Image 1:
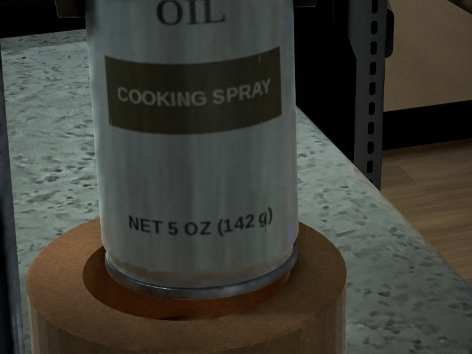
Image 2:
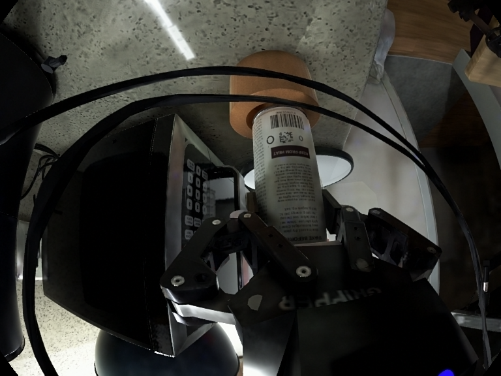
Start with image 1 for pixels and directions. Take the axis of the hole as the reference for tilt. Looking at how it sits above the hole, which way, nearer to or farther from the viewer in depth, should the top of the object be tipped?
Toward the viewer
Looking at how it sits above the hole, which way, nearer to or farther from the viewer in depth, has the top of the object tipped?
Away from the viewer
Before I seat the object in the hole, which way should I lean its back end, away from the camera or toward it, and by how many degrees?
Toward the camera, by 3 degrees.
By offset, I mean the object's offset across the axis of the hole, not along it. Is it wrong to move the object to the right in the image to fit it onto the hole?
Yes
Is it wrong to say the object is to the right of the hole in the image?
No
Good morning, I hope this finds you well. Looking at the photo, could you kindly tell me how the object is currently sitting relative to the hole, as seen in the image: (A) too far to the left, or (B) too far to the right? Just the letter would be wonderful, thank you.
B
